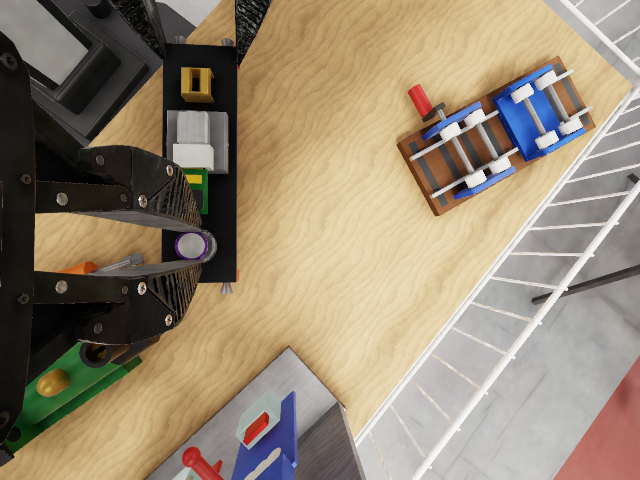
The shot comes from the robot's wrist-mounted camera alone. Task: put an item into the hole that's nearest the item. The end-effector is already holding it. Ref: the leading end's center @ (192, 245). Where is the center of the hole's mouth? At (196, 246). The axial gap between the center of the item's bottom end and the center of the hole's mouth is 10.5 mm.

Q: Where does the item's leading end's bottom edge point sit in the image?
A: (192, 260)
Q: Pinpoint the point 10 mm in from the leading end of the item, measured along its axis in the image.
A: (191, 245)
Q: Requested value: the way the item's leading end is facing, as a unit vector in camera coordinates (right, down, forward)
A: [-0.30, 0.03, 0.95]
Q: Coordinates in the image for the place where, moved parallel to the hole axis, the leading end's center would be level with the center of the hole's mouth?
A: (197, 245)
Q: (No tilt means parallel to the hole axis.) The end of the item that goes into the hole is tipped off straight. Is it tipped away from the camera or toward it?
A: away
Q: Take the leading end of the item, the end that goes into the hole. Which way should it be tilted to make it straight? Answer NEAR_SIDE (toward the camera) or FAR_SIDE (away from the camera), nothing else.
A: NEAR_SIDE
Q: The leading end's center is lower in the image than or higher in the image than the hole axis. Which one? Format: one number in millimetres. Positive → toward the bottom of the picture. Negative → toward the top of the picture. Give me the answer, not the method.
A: -0.4
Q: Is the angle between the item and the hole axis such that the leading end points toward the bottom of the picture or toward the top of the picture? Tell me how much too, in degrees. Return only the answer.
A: 1° down
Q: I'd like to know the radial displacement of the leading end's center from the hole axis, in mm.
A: 0.5
